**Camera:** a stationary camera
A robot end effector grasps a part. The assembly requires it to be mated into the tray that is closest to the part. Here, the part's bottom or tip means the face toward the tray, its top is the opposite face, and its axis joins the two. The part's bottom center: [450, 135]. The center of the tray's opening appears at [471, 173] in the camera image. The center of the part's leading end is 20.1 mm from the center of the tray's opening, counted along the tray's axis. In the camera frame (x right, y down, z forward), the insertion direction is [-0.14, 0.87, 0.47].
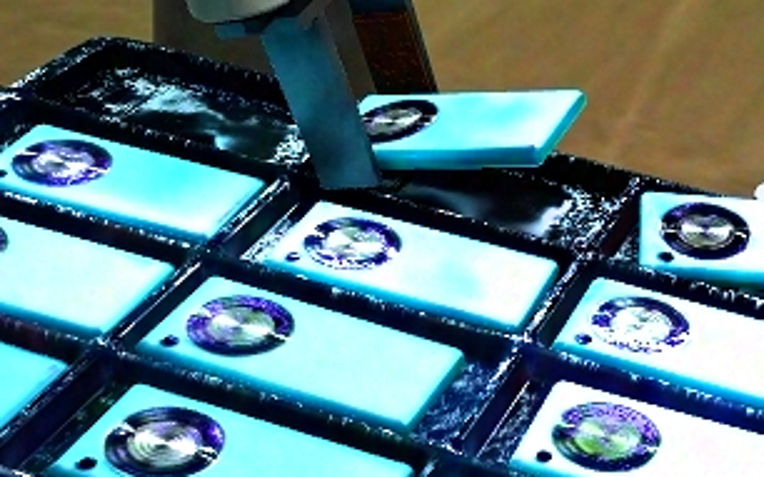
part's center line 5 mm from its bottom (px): [448, 125]
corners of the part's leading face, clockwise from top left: [370, 106], [589, 101], [540, 168], [310, 170]
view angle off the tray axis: 60.5 degrees
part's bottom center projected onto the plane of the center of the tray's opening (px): [447, 177]
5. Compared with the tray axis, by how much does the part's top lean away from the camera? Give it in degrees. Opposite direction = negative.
1.8
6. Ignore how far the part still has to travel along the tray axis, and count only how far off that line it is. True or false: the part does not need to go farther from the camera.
False
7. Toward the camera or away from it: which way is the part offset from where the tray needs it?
Toward
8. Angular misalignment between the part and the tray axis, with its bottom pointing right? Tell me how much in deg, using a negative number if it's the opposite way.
18.4
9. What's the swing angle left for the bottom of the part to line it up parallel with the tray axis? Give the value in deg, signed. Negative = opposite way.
18.4
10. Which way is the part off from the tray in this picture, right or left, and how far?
Left, 10 mm
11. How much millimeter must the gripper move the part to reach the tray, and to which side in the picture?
10 mm to the right
